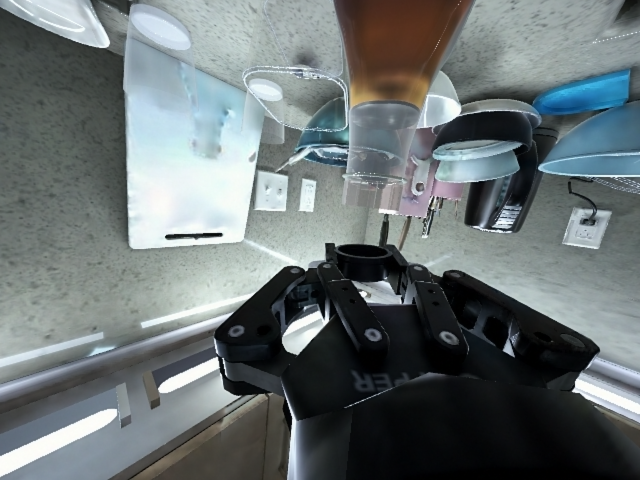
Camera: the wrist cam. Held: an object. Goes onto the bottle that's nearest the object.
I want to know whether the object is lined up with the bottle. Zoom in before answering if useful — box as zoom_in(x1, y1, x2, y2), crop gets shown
zoom_in(310, 190, 430, 310)
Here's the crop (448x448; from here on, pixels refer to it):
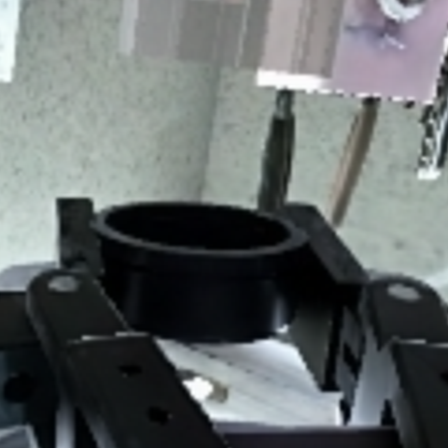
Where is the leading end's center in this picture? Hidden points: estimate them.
[196, 223]
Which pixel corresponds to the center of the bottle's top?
[223, 65]
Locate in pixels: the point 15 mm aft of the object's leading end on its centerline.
[191, 297]
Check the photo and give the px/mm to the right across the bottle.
6.1
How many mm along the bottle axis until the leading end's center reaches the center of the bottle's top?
30.8 mm
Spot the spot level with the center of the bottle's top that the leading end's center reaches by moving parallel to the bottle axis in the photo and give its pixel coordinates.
[221, 63]
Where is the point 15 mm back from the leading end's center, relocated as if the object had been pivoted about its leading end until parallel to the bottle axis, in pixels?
[184, 297]
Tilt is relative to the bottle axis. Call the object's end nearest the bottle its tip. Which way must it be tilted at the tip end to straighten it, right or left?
right
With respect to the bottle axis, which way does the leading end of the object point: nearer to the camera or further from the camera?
Nearer
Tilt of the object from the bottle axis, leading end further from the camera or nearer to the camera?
Nearer
